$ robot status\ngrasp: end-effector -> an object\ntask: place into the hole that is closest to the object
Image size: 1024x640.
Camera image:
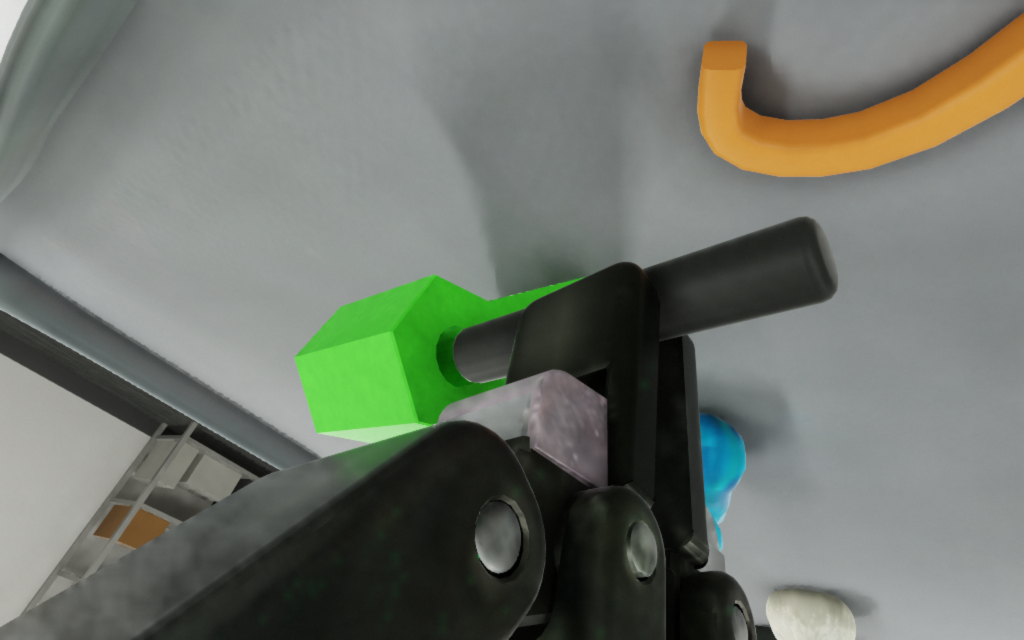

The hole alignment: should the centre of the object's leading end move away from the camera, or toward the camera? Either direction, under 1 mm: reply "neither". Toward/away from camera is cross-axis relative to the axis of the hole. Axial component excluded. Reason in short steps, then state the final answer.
Leading end at [469, 356], hole at [459, 356]
Gap along the axis ≈ 6.9 mm
Pushed straight in, it lands at [446, 361]
Its miss has a component of 13.4 px toward the camera
Scale that way ≈ 3.22 px/mm
Offset = 13.4 / 3.22 = 4.2 mm
Answer: Away
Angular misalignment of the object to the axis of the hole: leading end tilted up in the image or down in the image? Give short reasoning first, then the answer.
Leading end at [469, 356]
50 mm back along its center line: [697, 291]
If it were straight, that would be at [704, 310]
The difference has a component of 19.6 px up in the image
At about 6.56 px/mm, that's 19.6 / 6.56 = 3.0 mm
Its back end leans asin(3.0 / 50) = 3° that way, so its leading end points down in the image
Answer: Down
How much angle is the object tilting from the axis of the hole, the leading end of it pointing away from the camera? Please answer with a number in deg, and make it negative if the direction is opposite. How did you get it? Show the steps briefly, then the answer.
If it were straight, the object would be seen about 47° from end-on
It's seen about 46° from end-on
Its back end leans 47 - 46 = 1° toward the camera, so its leading end points away from the camera
Answer: 1
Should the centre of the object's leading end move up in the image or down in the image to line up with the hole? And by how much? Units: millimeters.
Up, 0.5 mm
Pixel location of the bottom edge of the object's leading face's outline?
[476, 384]
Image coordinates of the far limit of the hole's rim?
[480, 352]
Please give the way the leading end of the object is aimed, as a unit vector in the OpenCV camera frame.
[-0.74, 0.24, 0.63]
